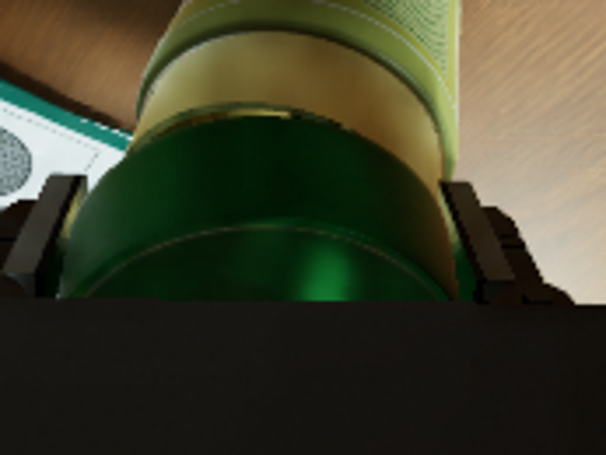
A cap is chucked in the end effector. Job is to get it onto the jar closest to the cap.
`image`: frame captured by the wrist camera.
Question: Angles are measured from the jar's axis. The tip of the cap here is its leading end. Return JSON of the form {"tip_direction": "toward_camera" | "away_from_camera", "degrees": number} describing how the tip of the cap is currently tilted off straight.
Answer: {"tip_direction": "away_from_camera", "degrees": 6}
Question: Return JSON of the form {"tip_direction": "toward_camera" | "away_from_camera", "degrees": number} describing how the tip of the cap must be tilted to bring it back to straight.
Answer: {"tip_direction": "toward_camera", "degrees": 6}
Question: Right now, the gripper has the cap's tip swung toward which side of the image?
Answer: Left
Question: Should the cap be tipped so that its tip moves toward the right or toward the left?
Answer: Its tip should move toward the right.
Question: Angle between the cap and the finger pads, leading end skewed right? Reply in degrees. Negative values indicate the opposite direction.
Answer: 0
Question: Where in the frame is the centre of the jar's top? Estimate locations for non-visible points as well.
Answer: (270, 228)
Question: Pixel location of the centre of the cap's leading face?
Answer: (260, 266)
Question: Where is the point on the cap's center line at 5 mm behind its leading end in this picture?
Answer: (260, 288)
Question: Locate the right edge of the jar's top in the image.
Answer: (431, 270)
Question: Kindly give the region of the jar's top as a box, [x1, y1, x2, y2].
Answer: [112, 103, 432, 335]
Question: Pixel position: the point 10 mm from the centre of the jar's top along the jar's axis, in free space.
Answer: (259, 270)
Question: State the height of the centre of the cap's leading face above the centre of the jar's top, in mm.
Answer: 9.3
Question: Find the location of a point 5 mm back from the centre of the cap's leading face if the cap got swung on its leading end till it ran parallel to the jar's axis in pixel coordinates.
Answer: (255, 289)
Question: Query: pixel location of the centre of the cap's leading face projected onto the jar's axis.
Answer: (260, 267)
